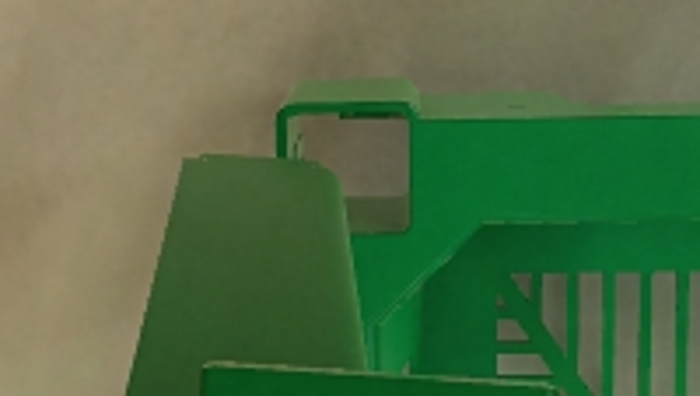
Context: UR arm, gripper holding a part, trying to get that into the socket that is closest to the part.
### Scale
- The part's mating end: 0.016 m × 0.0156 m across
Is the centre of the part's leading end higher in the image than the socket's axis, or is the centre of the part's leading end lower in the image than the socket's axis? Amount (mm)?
3.6 mm lower
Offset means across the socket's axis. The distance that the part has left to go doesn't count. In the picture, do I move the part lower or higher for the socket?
Move it higher in the picture.
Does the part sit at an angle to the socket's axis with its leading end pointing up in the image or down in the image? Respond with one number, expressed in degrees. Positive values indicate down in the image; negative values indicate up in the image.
-2.9
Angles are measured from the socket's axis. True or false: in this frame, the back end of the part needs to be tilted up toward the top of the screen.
True
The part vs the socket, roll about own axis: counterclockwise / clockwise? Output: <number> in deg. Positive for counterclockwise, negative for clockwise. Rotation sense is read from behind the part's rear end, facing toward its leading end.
-5.5
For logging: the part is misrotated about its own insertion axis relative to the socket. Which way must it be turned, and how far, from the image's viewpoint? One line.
counterclockwise 5.5 degrees
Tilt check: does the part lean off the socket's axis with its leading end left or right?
left
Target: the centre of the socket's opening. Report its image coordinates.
(348,174)
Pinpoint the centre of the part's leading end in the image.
(259,217)
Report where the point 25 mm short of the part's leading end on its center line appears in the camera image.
(257,272)
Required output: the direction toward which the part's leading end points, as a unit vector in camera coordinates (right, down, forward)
[0.02, -0.27, 0.96]
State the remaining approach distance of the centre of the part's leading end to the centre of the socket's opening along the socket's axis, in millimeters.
Hard to tell from nearly end-on: about 3 to 27 mm. A side view would help.
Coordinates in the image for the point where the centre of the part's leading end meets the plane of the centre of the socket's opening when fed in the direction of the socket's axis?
(266,200)
